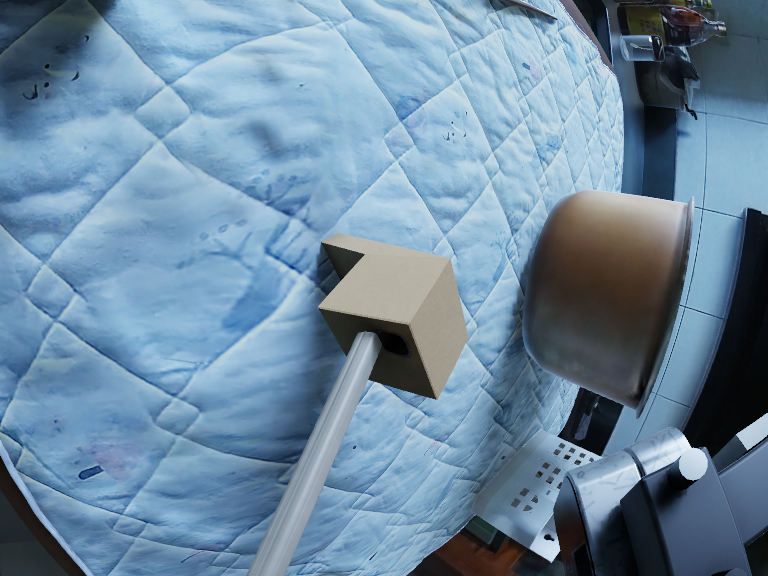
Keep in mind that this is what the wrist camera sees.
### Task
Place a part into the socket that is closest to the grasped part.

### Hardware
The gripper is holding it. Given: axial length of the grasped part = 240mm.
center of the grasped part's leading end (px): (370, 337)
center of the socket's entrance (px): (393, 343)
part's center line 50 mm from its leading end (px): (303, 490)
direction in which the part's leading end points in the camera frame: [0.31, -0.68, 0.67]
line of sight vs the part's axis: 57 degrees
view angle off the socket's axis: 60 degrees
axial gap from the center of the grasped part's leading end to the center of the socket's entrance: 1.5 mm
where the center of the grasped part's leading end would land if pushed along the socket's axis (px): (372, 334)
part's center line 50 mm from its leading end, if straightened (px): (271, 473)
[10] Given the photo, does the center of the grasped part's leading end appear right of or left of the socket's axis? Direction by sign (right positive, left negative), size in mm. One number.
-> -6.7
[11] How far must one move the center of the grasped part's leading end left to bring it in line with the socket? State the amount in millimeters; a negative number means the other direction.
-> -6.7
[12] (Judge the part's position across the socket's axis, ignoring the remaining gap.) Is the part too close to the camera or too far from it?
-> Too far
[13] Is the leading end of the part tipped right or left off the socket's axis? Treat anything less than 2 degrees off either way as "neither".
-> left
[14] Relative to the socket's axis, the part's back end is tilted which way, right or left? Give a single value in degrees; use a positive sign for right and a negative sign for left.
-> +10
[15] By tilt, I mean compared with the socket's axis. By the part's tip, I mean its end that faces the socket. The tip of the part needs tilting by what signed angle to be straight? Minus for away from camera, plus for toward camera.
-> +5°
